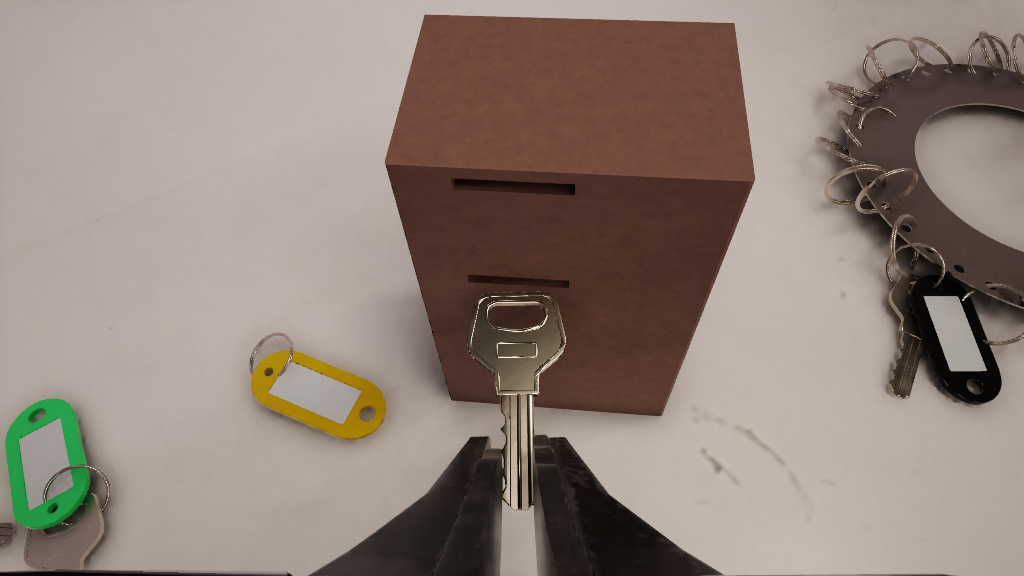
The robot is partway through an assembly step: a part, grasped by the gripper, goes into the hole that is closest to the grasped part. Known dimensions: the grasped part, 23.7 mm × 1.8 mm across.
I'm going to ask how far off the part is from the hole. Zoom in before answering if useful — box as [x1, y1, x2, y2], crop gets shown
[350, 206, 720, 576]
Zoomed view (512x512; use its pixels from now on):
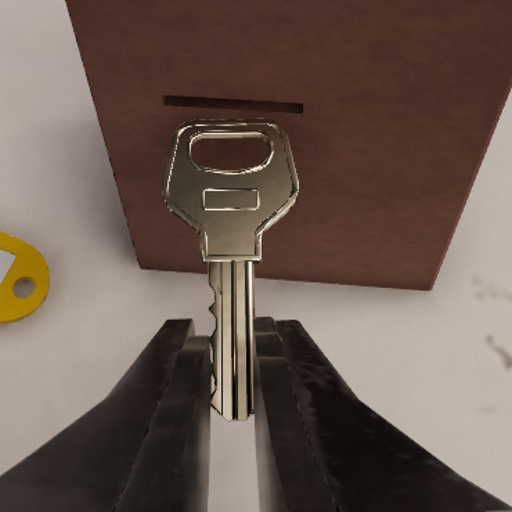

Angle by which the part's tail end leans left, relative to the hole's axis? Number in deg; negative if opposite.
-6.3

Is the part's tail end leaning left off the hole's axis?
no

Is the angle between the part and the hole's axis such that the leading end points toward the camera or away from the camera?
toward

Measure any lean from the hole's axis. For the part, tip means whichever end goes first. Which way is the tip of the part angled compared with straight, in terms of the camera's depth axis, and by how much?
Toward the camera, 9.6°

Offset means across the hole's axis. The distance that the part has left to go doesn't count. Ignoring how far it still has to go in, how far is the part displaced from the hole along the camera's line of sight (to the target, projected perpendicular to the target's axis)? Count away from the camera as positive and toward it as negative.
+1.7 mm

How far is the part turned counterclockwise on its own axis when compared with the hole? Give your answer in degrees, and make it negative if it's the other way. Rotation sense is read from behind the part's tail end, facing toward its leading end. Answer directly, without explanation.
-0.7

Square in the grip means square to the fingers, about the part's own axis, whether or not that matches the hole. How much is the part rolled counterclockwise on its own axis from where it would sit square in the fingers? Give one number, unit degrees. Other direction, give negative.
0.0
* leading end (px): (229, 120)
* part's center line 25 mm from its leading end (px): (231, 258)
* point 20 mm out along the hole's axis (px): (221, 203)
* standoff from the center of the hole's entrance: 2.4 mm
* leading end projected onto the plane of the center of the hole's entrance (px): (230, 109)
